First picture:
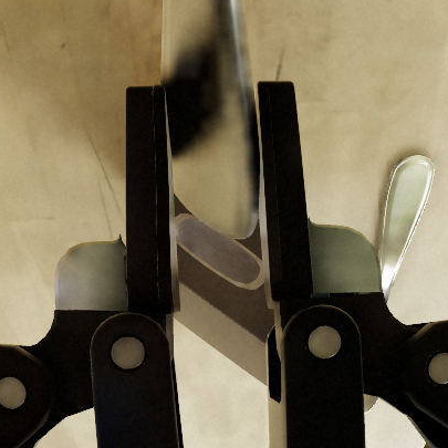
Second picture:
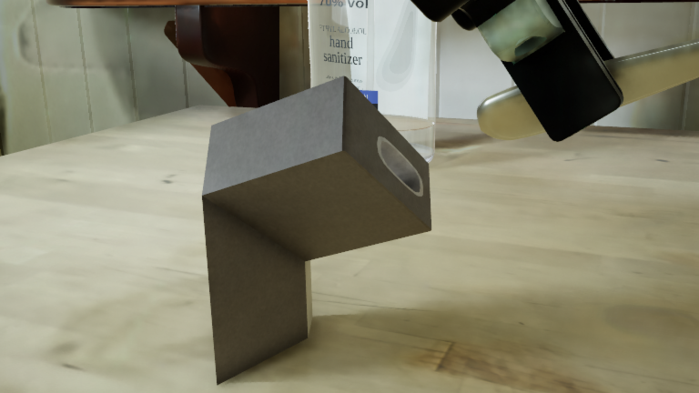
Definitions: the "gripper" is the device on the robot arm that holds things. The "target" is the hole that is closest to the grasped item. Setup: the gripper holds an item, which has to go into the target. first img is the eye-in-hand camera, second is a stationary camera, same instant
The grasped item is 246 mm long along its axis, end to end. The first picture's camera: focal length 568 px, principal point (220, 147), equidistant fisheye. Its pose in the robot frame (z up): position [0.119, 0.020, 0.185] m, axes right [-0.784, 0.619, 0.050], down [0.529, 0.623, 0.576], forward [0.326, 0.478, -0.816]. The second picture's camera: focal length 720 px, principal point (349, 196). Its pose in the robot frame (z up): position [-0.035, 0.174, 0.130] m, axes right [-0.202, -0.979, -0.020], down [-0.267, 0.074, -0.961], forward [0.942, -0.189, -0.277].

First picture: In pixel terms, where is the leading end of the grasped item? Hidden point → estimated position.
(213, 220)
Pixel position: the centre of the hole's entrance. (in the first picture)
(217, 250)
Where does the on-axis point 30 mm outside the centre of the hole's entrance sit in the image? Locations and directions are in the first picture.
(211, 197)
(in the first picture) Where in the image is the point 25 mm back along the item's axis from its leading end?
(209, 160)
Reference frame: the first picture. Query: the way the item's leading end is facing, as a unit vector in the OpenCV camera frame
[0.02, 0.57, 0.82]
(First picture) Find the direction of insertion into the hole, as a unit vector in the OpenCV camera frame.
[0.04, 0.57, 0.82]
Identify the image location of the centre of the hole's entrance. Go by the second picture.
(401, 167)
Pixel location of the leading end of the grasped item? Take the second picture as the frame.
(480, 125)
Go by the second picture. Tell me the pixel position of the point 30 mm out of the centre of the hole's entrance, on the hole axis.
(487, 142)
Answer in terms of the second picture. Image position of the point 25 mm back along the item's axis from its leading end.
(560, 100)
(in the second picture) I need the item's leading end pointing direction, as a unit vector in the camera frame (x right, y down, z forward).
[-0.85, 0.23, 0.48]
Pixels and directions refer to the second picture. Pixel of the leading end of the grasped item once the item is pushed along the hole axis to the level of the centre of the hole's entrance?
(395, 150)
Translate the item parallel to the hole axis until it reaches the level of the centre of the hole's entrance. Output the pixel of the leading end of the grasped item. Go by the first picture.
(218, 269)
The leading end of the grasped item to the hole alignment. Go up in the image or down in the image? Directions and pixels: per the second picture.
Down
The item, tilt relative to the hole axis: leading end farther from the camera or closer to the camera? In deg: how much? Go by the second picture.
1 deg farther
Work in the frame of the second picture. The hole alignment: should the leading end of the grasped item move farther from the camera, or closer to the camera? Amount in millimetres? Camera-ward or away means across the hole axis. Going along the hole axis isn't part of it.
1 mm farther
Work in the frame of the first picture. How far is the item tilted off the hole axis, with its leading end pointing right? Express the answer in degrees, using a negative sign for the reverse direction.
-1
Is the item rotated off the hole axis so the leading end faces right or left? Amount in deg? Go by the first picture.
1 deg left
